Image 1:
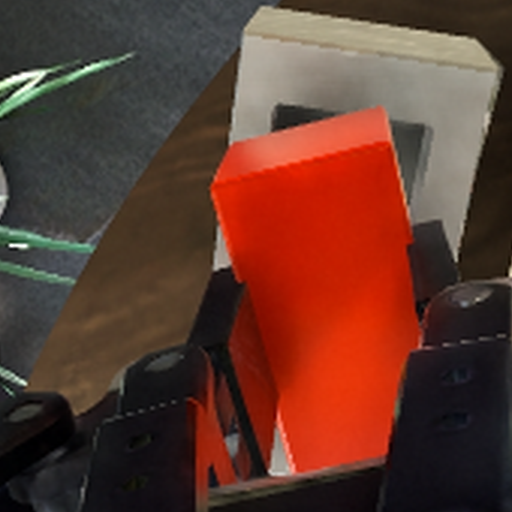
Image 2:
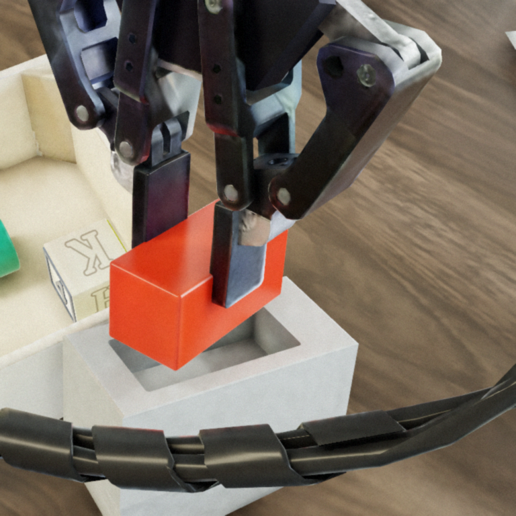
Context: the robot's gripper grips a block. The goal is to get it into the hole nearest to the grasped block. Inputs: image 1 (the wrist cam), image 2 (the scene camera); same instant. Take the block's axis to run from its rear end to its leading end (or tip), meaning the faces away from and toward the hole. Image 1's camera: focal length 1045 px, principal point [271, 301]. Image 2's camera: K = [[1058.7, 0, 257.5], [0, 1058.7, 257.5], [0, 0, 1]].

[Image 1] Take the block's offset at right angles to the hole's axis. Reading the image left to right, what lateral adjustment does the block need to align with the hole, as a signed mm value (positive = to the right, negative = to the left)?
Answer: -3 mm

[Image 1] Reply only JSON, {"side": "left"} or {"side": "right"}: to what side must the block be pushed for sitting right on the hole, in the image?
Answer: {"side": "left"}

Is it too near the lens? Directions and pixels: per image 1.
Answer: Yes

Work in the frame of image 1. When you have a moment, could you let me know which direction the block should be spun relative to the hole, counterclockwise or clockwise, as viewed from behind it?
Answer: Clockwise

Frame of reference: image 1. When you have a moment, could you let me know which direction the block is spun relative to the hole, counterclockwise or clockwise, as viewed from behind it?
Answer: Counterclockwise
